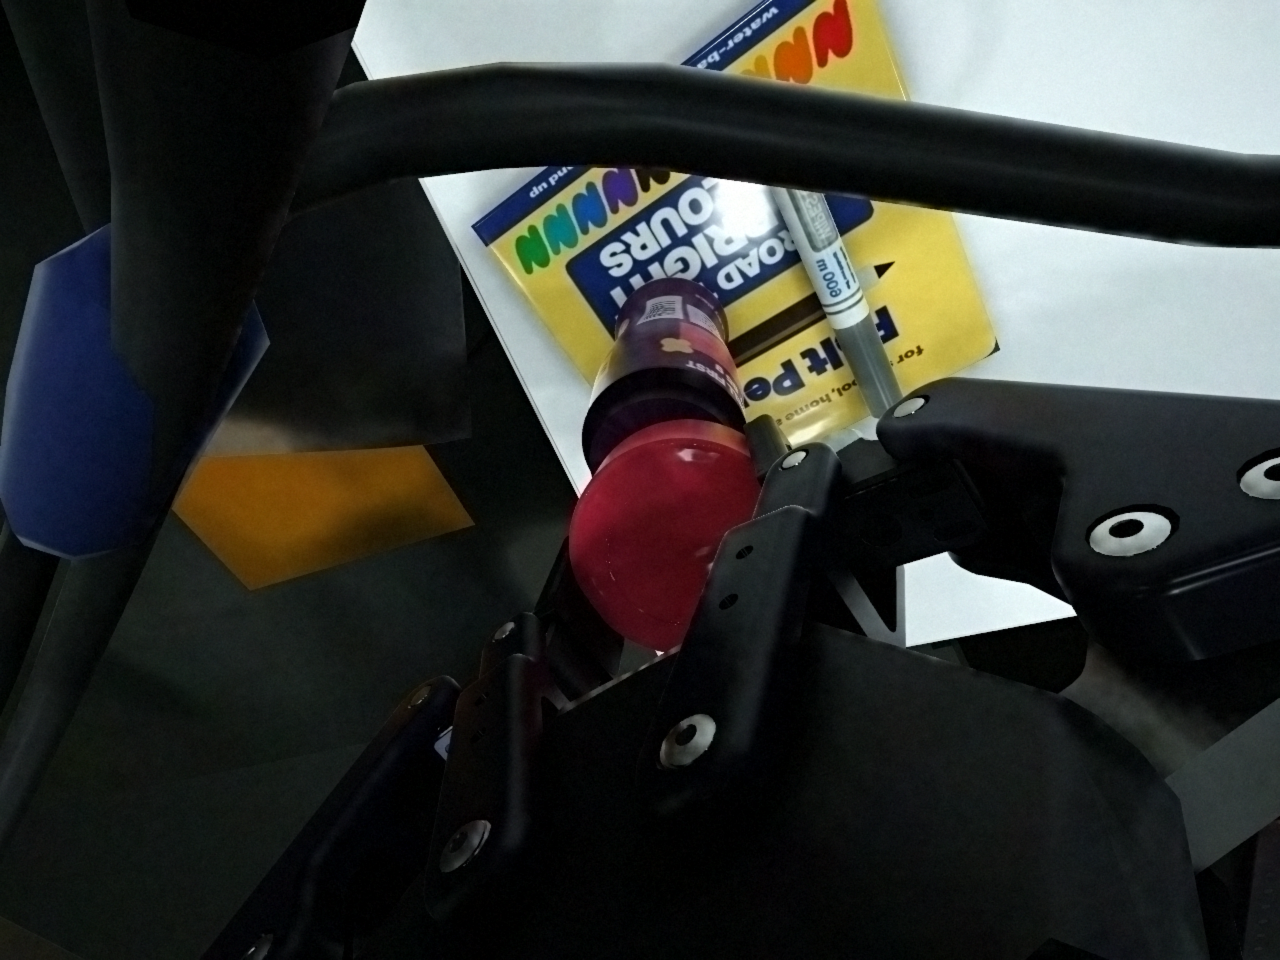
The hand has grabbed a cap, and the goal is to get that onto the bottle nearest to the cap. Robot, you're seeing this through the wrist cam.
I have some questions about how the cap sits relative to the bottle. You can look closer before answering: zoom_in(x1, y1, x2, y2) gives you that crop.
zoom_in(480, 310, 900, 730)
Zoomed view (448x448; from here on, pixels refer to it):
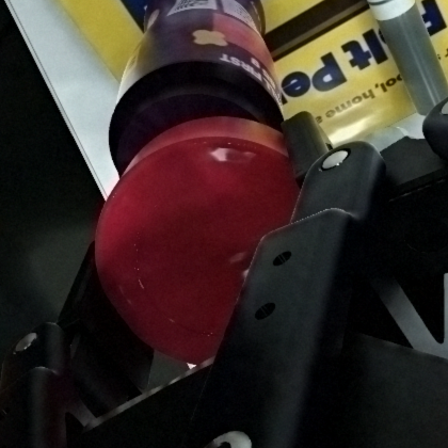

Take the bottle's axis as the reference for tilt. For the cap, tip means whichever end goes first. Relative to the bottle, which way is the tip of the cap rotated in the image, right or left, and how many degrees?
Right, 4 degrees

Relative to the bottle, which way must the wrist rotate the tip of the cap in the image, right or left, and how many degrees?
Left, 4 degrees

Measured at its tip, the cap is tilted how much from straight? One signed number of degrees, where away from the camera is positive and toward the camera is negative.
+17°

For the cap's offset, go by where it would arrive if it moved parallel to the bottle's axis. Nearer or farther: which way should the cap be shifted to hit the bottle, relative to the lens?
Farther

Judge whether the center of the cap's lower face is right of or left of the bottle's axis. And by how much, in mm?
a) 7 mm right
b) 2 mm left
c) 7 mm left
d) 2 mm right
a

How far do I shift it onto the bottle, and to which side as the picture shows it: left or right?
7 mm to the left

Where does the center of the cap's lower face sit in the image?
(221,225)

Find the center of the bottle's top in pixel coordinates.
(195,166)

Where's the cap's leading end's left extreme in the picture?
(113,218)

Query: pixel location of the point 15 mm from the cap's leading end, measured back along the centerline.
(218,250)

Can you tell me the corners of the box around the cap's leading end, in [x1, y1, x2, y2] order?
[114, 116, 334, 324]

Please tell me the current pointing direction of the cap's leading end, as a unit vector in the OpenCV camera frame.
[0.12, -0.28, 0.95]

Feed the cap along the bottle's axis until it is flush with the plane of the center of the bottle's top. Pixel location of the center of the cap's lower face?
(221,157)

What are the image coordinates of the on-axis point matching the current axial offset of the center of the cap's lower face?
(191,234)
